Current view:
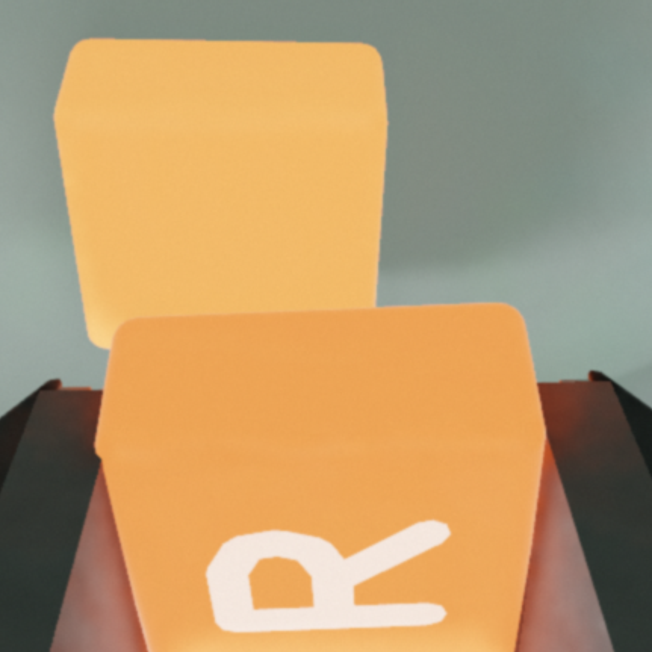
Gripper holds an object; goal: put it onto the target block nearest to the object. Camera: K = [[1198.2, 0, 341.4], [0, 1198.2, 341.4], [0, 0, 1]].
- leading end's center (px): x=325, y=434
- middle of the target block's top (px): x=225, y=246
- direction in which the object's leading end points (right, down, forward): [-0.02, -0.70, 0.72]
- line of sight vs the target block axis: 39 degrees
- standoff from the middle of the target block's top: 25.9 mm
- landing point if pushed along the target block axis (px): x=323, y=241
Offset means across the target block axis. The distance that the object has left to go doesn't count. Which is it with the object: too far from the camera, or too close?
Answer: Too close to the camera, 1.1 mm.
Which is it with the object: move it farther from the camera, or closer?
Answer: Move it farther from the camera, 1.1 mm.
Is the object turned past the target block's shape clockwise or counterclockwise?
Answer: counterclockwise
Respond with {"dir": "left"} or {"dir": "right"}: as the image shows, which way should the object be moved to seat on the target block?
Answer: {"dir": "left"}
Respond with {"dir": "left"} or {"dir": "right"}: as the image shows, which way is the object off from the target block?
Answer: {"dir": "right"}
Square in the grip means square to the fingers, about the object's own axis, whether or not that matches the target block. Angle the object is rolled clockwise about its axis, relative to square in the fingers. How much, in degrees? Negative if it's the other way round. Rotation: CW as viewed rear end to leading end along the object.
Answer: -2
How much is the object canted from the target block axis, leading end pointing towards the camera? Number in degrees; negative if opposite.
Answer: 1
